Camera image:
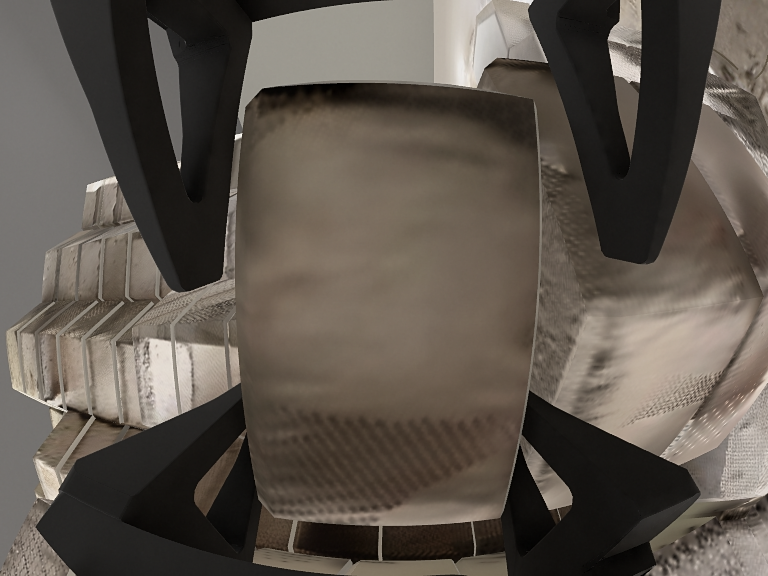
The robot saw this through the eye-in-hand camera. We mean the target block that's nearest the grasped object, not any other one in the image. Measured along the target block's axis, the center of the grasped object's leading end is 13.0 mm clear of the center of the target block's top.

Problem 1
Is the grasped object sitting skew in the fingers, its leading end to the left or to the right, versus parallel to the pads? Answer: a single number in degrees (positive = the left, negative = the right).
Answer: -90
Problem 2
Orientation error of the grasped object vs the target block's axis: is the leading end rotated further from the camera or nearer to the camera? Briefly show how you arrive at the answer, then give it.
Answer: If it were straight, the grasped object would be seen about 81° from end-on
It's seen about 77° from end-on
Its rear end leans 81 - 77 = 4° nearer to the camera, so its leading end points further from the camera
Answer: Further
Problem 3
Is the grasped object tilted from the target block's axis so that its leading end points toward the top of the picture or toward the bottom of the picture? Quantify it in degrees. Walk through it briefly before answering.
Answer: Leading end at (453, 290)
50 mm back along its center line: (355, 288)
If it were straight, that would be at (356, 295)
The difference has a component of 7.3 px toward the top of the picture
At about 1.95 px/mm, that's 7.3 / 1.95 = 3.7 mm
Its rear end leans asin(3.7 / 50) = 4° that way, so its leading end points toward the bottom of the picture
Answer: Down, 4°
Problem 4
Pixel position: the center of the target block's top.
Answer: (477, 291)
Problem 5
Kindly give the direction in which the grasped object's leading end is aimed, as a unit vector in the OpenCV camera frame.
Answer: [1.00, 0.02, 0.01]
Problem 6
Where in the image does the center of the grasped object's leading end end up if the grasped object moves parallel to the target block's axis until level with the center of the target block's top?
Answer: (477, 288)
